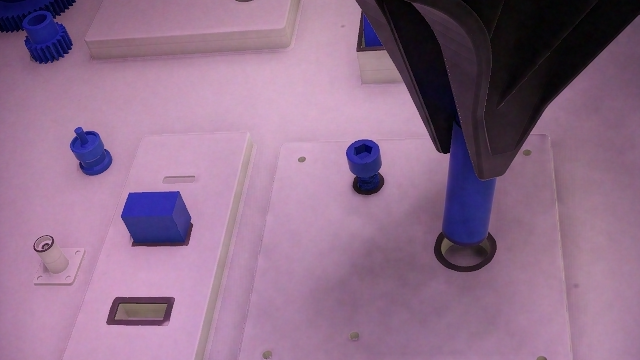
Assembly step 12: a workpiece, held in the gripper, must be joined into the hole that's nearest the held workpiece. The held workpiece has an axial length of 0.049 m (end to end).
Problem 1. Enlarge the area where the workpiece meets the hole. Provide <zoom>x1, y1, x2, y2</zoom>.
<zoom>360, 130, 540, 310</zoom>
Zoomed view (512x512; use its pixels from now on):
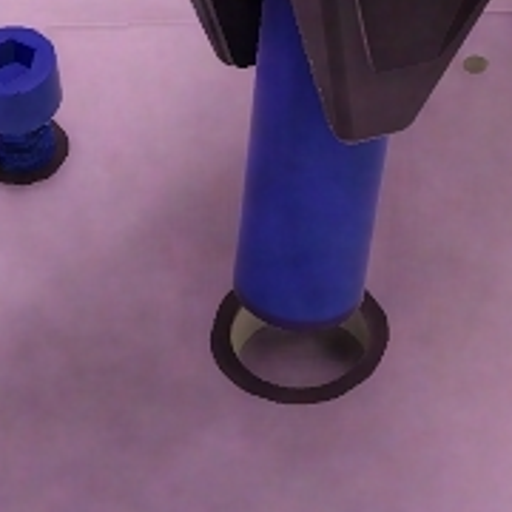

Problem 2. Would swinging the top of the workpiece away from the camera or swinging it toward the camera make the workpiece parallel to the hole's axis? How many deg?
Toward, 7.2 degrees

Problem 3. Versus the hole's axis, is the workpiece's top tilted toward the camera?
No

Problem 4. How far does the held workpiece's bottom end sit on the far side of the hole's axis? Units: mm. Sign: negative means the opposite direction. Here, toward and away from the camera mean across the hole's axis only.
-0.2

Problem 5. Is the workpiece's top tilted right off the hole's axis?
Yes
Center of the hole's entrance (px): [299, 332]
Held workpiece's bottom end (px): [297, 287]
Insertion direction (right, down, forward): [0.17, 0.66, 0.73]

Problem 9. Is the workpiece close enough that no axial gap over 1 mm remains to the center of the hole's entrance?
No
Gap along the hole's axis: 9.5 mm
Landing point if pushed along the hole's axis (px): [300, 333]
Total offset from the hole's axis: 0.2 mm
